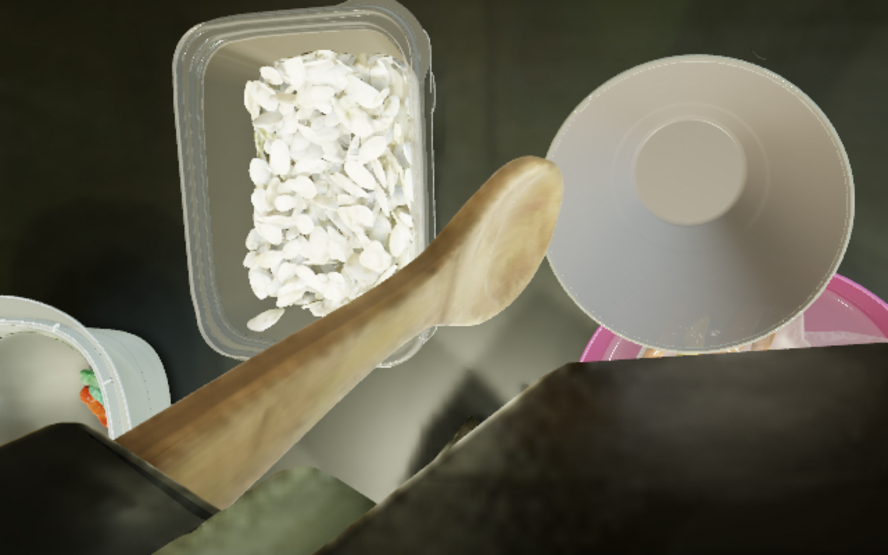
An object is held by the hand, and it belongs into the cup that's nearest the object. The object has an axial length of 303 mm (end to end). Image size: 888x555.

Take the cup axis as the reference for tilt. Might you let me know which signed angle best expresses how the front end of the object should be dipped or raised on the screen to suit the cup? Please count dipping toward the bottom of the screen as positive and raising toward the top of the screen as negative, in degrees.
+4°
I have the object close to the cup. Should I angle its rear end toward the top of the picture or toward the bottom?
Top
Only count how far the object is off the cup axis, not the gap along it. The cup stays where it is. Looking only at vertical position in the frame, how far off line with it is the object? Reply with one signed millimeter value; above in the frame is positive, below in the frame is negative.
-3 mm
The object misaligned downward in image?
Yes
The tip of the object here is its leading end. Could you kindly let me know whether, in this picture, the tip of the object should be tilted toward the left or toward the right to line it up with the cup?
The tip should be tilted toward the left.
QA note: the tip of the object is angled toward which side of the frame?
Right
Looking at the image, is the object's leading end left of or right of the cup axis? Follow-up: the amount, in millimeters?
left, 44 mm
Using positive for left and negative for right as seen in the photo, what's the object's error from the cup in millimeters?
+44 mm
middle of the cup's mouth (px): x=687, y=209
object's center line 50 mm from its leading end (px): x=507, y=250
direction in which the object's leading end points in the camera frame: [0.35, -0.26, 0.90]
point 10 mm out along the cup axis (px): x=687, y=212
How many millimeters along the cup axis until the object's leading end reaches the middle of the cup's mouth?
Unclear when looking along the axis: roughly 0 to 25 mm. A side view would settle it.
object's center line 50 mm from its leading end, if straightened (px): x=519, y=239
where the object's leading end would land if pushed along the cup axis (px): x=553, y=213
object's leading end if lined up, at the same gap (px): x=687, y=212
